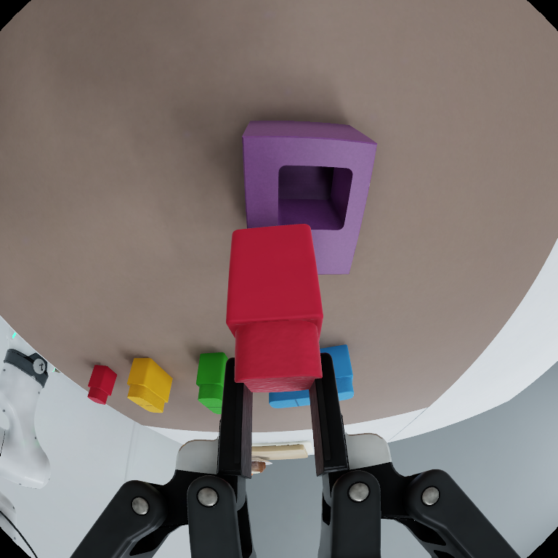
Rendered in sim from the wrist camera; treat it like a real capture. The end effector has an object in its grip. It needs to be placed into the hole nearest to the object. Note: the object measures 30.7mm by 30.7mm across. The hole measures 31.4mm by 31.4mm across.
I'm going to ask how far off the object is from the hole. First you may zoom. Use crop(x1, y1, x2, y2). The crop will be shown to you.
crop(130, 120, 470, 460)
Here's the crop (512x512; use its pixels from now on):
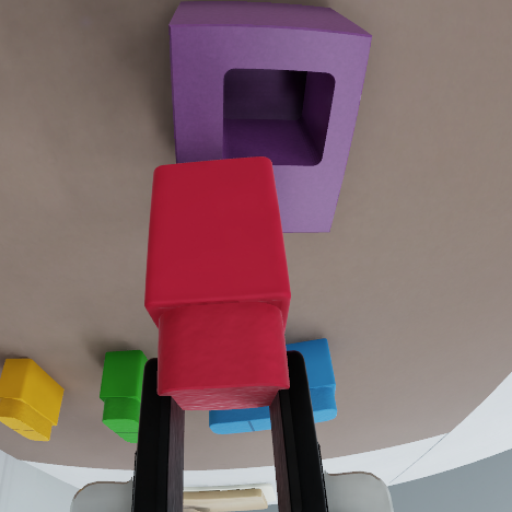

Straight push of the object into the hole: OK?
Not yet. Tilt the object's tail end 12° to the near side, pivoting on its leading end. Roll it 6° clockwise, as seen from its tail end. Shift the object 20.4 mm right and 13.8 mm to the near side. Then guide it straight in.

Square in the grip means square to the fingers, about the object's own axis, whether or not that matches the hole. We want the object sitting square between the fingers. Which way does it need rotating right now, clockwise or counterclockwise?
It needs rotating clockwise, by 3°.

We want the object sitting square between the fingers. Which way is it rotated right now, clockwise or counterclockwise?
Right now it's rotated counterclockwise, by 3°.

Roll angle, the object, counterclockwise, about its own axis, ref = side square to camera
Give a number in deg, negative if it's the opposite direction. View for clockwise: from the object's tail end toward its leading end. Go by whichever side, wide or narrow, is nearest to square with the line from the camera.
4
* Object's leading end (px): (216, 198)
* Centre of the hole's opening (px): (277, 120)
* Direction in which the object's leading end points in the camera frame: [-0.04, -0.82, 0.57]
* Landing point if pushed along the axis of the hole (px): (216, 168)
